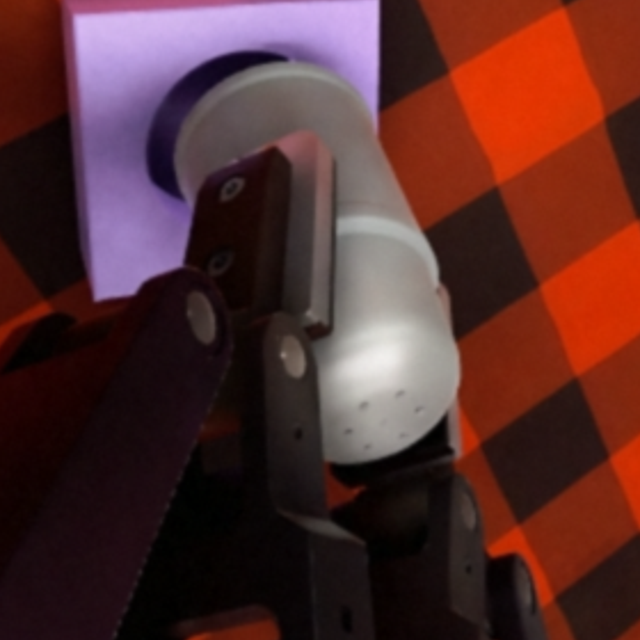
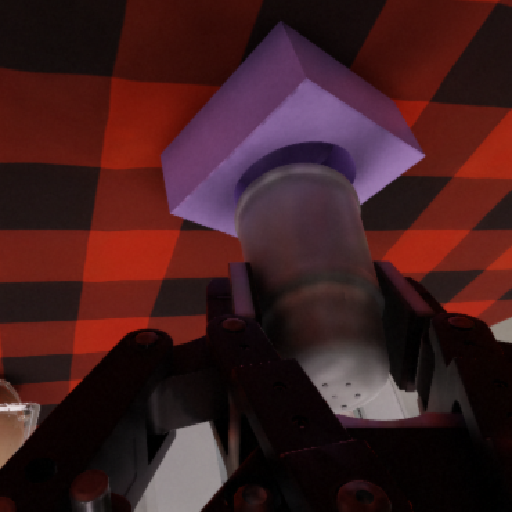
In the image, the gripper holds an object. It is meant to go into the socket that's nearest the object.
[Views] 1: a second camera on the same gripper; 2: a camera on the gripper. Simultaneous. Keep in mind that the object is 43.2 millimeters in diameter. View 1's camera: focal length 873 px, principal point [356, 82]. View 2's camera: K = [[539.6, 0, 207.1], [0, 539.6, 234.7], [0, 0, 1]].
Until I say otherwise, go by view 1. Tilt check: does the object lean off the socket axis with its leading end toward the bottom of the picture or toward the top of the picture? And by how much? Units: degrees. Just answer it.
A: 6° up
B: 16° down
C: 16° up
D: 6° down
C
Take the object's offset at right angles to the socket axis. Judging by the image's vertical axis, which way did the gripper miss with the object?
Up
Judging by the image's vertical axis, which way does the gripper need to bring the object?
Down
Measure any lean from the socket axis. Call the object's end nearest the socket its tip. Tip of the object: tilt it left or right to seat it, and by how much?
Left by 5°
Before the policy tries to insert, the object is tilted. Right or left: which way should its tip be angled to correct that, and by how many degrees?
Left, 5 degrees
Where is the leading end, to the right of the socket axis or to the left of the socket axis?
Right
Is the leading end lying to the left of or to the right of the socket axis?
Right
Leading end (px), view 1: [275, 147]
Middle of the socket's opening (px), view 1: [246, 146]
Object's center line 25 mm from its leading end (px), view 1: [304, 219]
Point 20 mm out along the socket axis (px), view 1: [273, 176]
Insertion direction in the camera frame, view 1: [-0.39, -0.23, 0.89]
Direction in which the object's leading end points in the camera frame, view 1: [-0.29, -0.49, 0.82]
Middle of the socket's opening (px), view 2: [294, 187]
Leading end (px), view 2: [295, 214]
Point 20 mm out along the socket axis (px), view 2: [310, 233]
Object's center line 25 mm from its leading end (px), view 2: [306, 263]
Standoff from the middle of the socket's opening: 8 mm
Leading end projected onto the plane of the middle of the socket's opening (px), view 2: [289, 196]
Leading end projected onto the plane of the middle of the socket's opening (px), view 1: [264, 136]
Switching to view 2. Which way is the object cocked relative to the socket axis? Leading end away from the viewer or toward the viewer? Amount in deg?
16° away
